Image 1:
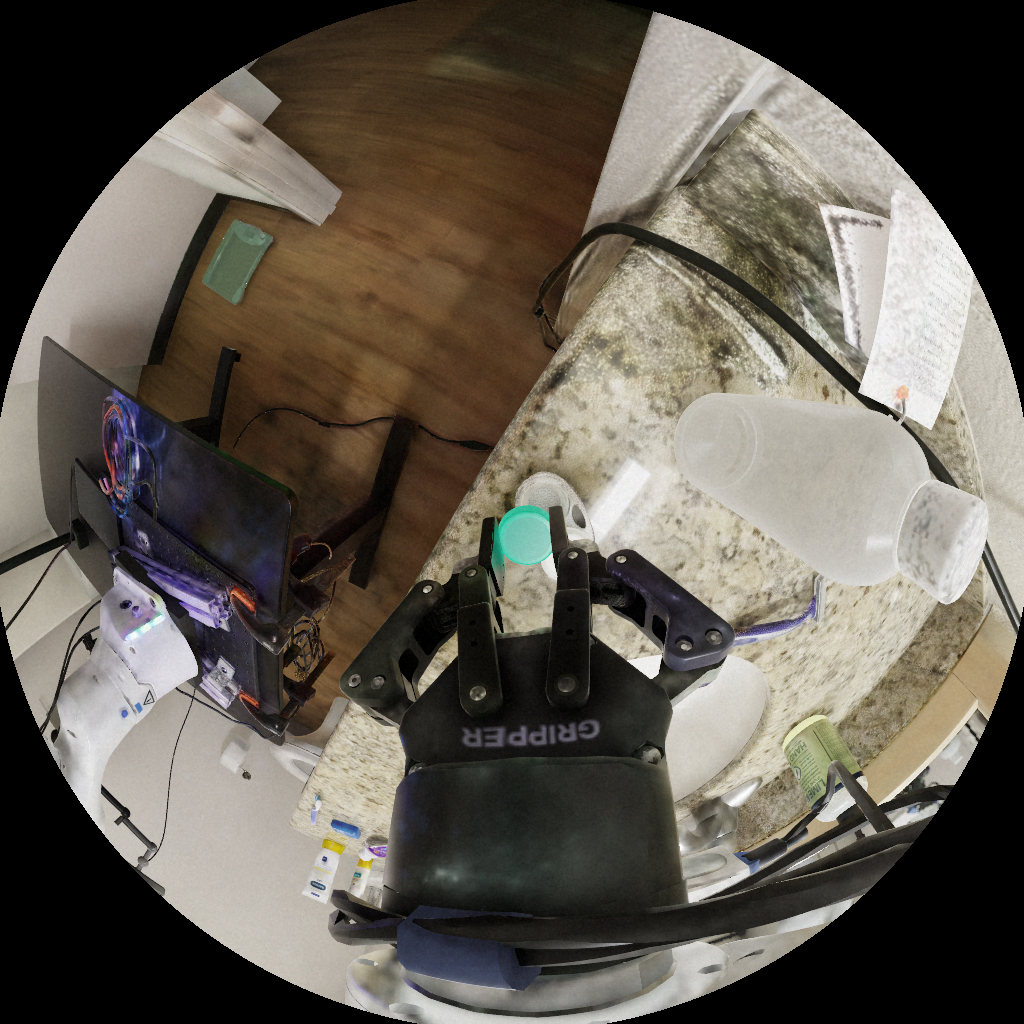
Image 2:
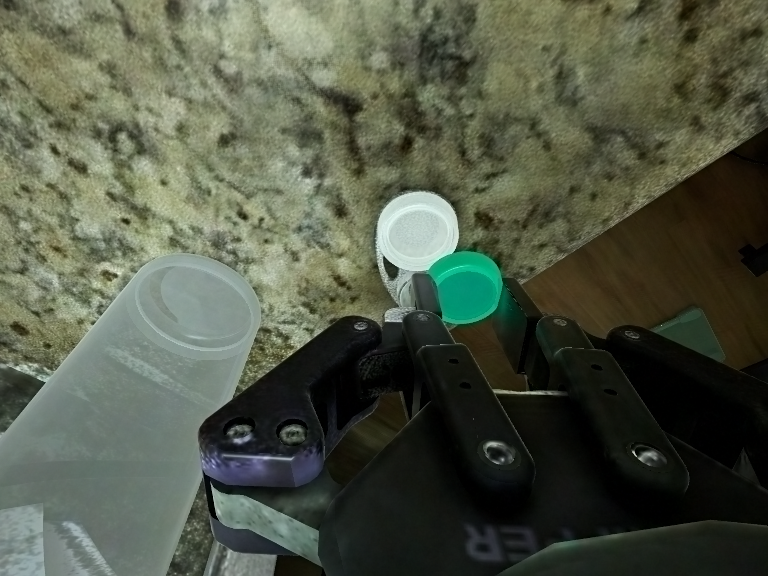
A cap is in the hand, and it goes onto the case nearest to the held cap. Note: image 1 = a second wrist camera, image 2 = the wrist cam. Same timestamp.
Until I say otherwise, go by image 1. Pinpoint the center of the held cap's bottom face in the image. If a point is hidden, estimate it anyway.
(527, 533)

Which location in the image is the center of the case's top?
(544, 505)

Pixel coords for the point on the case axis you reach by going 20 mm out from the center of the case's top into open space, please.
(545, 518)

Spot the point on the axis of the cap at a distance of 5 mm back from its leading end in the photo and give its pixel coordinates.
(527, 536)

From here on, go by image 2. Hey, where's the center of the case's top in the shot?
(429, 298)

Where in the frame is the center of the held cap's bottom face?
(461, 283)

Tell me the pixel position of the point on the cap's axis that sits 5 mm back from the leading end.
(463, 290)

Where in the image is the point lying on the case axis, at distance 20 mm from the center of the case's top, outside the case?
(433, 330)

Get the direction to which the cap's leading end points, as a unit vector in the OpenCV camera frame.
[0.00, -0.62, 0.79]

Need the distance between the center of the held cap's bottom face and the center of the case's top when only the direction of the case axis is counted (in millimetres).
4.6

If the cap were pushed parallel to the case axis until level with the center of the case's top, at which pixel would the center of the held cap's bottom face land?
(460, 276)

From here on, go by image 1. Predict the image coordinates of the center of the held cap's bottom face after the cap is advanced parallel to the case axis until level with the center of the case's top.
(527, 529)

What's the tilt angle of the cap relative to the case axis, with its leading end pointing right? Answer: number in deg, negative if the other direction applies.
0.1

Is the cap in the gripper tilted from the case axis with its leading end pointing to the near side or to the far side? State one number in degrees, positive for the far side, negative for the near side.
-0.3

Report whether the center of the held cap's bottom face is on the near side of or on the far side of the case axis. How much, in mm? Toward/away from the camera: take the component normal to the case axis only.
13.9 mm to the far side

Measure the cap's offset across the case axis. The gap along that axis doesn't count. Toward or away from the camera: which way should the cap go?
Toward the camera

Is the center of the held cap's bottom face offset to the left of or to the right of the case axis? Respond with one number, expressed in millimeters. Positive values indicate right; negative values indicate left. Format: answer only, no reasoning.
-9.3

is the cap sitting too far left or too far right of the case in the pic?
too far left

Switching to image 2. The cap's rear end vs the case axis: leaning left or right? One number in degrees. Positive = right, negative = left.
0.2

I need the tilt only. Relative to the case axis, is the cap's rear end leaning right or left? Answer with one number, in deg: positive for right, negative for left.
0.2
